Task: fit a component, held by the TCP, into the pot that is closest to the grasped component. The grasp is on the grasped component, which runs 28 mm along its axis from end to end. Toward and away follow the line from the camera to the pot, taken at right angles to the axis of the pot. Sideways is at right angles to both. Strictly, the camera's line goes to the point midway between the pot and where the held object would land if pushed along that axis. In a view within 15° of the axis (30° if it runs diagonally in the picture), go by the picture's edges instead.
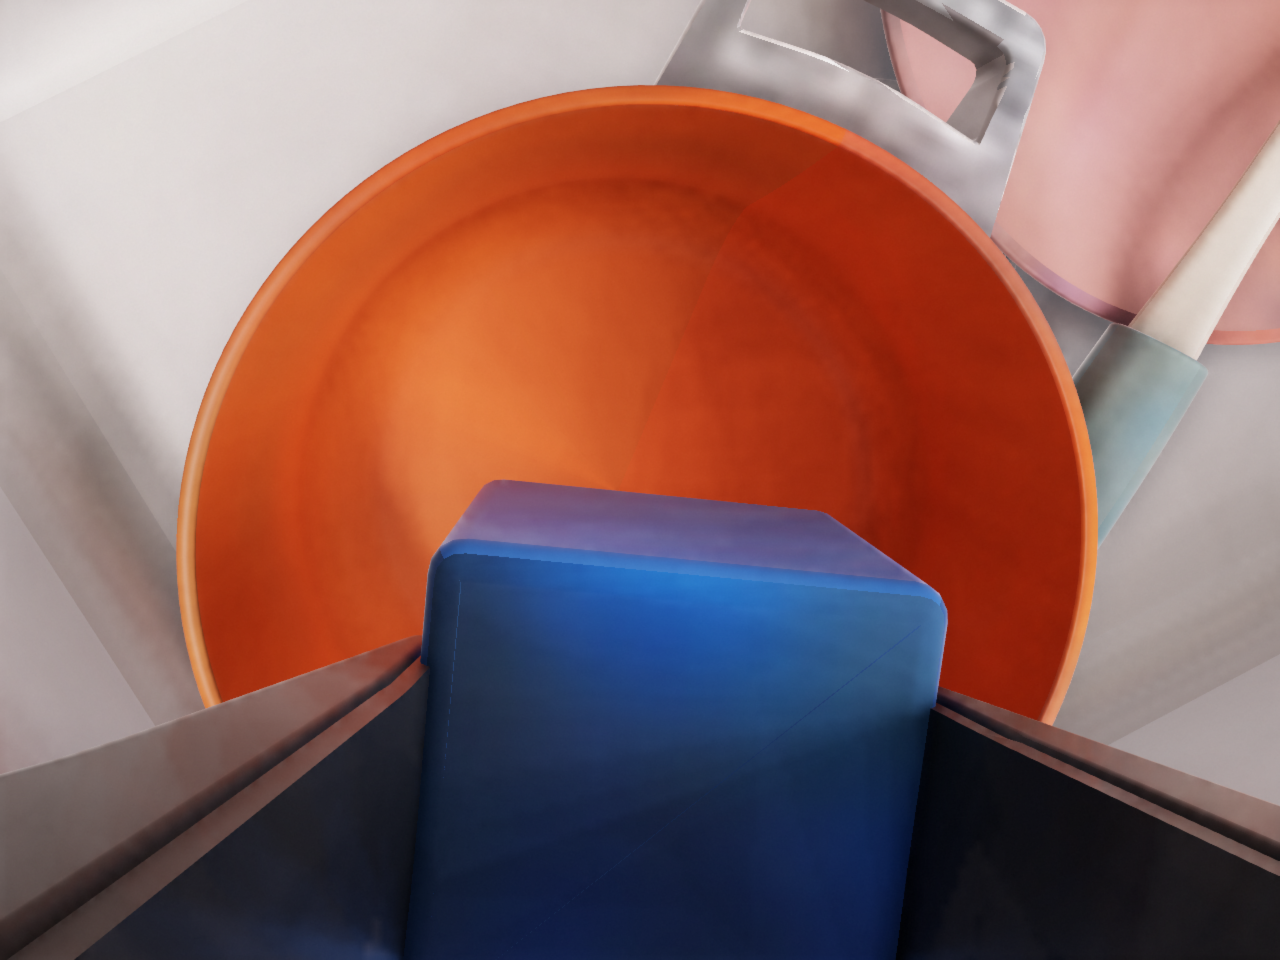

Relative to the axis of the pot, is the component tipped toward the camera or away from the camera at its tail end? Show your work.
If it were straight, the component would be seen about 20° from end-on
It's seen about 18° from end-on
Its tail end leans 20 - 18 = 2° toward the camera, so its leading end points away from the camera
Answer: toward
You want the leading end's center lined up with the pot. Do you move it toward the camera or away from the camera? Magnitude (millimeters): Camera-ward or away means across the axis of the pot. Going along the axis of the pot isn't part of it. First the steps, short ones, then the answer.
Leading end at [641, 665], pot at [659, 569]
Gap along the axis ≈ 11.0 mm
Pushed straight in, it lands at [627, 626]
Its miss has a component of 39.3 px away from the camera
Scale that way ≈ 10.6 px/mm
Offset = 39.3 / 10.6 = 3.7 mm
Answer: 3.7 mm toward
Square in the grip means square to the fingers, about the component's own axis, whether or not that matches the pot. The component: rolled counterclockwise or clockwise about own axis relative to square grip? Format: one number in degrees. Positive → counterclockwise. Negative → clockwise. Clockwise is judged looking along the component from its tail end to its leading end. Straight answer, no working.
0
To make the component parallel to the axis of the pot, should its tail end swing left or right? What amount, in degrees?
3 deg right
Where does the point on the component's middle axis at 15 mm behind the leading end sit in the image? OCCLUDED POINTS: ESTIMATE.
[652, 733]
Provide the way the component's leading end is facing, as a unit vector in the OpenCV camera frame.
[-0.05, -0.13, 0.99]
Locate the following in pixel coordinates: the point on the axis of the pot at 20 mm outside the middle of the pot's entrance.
[694, 634]
